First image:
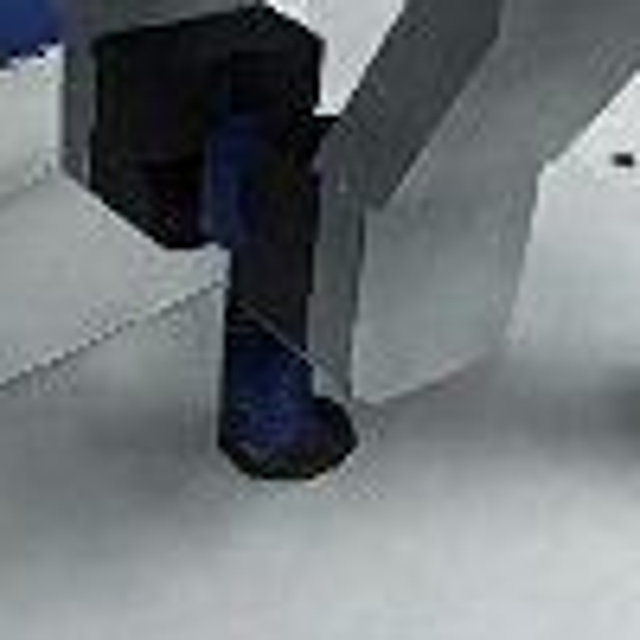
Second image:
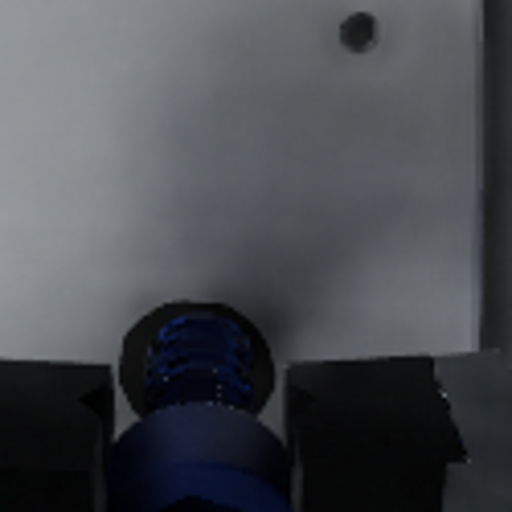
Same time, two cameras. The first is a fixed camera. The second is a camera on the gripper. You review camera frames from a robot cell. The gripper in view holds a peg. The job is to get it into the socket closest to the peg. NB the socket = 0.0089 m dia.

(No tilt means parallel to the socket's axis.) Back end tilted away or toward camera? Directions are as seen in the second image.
away
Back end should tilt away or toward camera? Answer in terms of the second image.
toward
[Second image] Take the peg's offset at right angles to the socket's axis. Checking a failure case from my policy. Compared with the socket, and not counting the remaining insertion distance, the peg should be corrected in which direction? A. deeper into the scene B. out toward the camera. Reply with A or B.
A
